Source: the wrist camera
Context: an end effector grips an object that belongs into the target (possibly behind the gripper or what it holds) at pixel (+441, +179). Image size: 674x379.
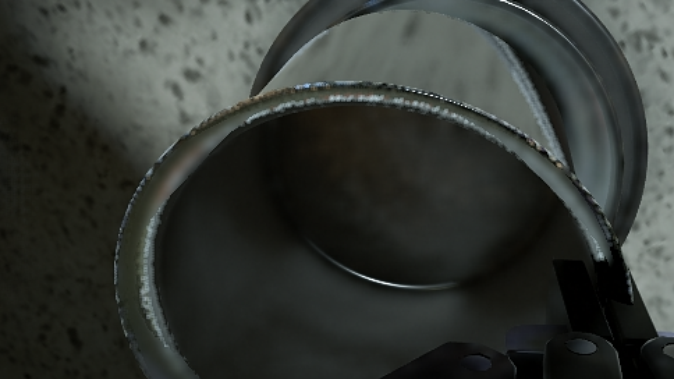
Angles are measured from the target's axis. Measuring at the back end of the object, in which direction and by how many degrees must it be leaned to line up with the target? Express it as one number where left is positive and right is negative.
-2.8°

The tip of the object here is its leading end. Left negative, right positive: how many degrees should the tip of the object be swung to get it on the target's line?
-2.8°

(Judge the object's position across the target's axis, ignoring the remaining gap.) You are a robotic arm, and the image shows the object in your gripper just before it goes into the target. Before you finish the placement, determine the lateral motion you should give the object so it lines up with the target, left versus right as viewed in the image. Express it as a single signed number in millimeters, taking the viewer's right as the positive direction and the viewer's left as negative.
+8.4 mm

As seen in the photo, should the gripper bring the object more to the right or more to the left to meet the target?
It should bring it more to the right.

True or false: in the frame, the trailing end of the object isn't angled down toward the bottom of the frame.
False

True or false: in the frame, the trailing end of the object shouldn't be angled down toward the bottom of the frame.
True

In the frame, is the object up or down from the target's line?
It's up from the line in the frame.

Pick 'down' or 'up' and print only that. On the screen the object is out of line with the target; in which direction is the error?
up

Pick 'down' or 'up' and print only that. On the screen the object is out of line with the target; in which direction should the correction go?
down
